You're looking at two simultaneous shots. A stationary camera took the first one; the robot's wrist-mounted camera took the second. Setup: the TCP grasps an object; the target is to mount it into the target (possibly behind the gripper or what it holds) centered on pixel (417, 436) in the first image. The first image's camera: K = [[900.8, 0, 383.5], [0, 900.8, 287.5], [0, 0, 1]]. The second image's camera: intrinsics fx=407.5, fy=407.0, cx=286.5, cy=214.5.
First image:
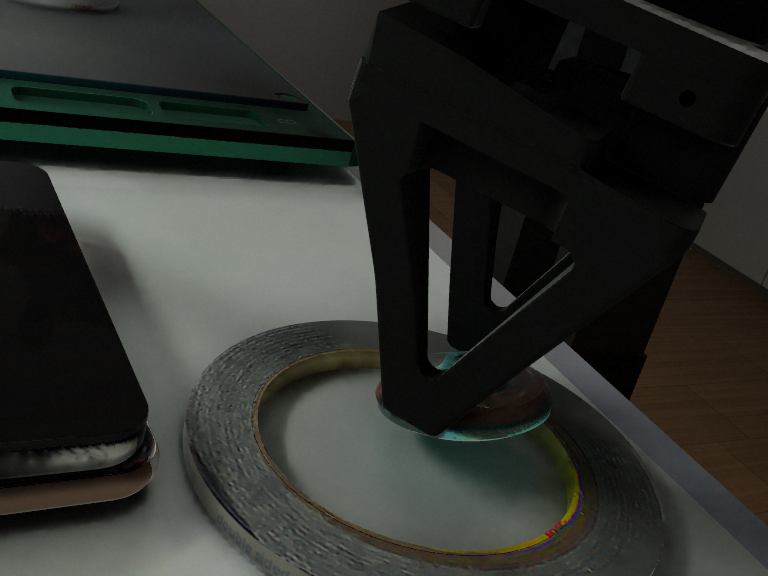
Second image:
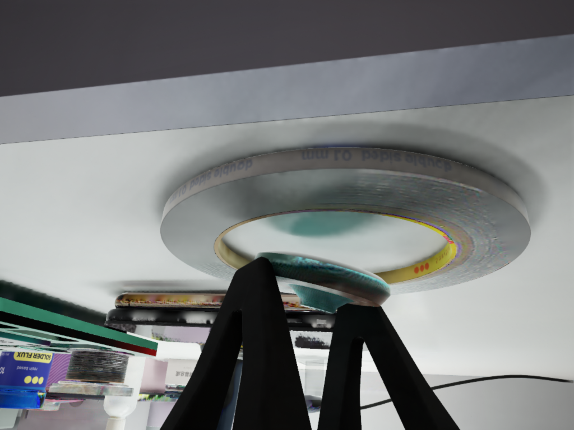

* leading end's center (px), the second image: (323, 265)
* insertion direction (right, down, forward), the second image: [0.05, -0.91, 0.41]
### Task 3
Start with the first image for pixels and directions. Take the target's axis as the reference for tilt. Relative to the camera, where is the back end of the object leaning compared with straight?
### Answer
Away from the camera
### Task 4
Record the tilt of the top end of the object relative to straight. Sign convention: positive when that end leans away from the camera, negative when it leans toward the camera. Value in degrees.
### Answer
6°
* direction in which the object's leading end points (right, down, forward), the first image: [0.00, 0.96, 0.28]
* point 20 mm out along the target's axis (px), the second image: (330, 316)
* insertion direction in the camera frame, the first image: [-0.23, 0.88, 0.41]
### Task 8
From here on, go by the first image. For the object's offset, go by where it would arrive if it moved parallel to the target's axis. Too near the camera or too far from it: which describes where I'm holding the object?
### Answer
Too far from it.
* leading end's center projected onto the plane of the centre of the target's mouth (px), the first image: (456, 429)
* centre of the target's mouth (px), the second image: (331, 258)
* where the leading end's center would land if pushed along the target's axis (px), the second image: (323, 247)
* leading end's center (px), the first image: (463, 409)
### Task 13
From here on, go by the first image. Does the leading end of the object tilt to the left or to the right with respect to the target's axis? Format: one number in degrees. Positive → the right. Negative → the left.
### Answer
14
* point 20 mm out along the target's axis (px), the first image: (438, 367)
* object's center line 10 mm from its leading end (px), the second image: (316, 296)
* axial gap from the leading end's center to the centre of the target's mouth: 6.3 mm
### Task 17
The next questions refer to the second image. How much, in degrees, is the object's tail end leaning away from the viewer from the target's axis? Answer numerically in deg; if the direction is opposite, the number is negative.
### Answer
9
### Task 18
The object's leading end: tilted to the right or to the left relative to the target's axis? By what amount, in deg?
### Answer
right, 12°
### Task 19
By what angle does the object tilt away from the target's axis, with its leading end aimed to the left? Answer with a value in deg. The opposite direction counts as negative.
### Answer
-12
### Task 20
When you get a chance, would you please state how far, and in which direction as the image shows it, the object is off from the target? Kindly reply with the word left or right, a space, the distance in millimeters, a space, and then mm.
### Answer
left 2.6 mm
